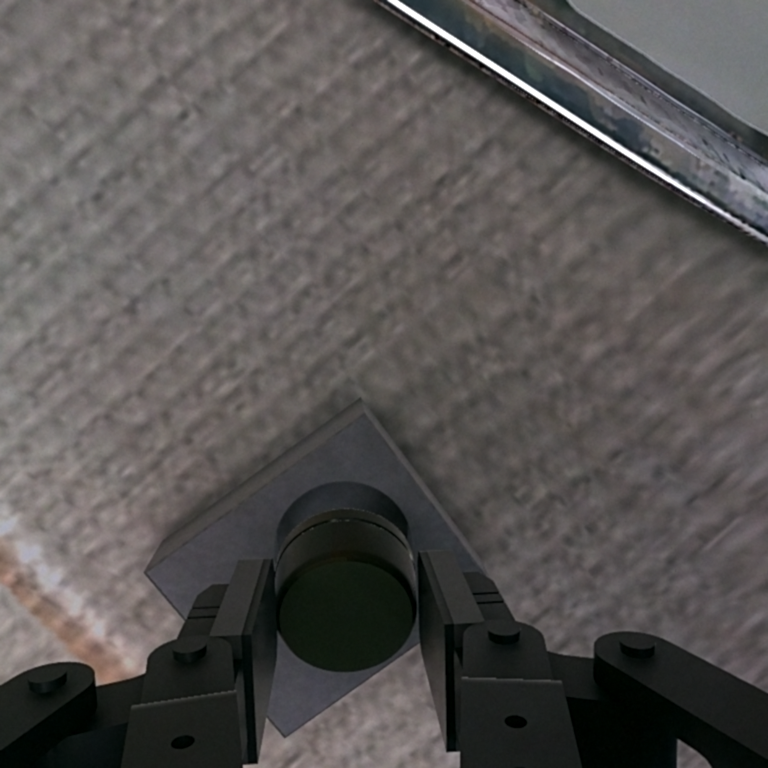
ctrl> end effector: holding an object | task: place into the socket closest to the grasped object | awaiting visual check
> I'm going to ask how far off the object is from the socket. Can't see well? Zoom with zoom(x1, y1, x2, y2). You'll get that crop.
zoom(180, 400, 500, 720)
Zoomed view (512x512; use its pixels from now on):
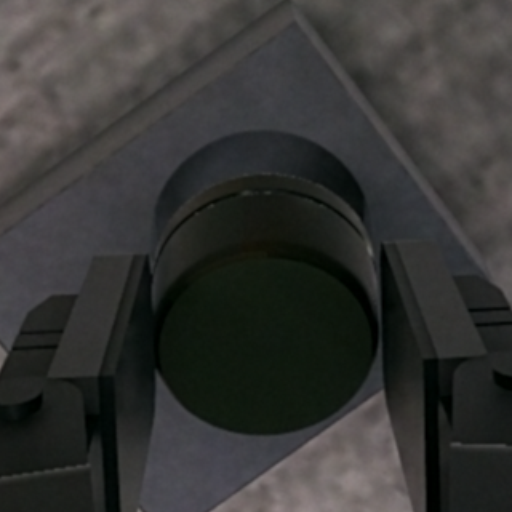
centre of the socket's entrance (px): (261, 237)
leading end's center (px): (264, 268)
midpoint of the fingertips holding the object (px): (268, 340)
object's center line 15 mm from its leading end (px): (265, 333)
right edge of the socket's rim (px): (371, 229)
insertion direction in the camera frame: [-0.08, -0.16, 0.98]
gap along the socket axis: 20.1 mm
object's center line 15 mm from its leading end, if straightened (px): (267, 314)
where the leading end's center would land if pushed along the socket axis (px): (261, 218)
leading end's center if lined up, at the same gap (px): (264, 289)
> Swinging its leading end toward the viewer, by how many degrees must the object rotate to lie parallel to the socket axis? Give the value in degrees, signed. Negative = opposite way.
-11
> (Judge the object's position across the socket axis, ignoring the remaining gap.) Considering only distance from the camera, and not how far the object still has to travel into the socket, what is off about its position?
It is too close to the camera
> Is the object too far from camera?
No
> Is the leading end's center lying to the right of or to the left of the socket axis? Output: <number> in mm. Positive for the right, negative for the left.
0.2
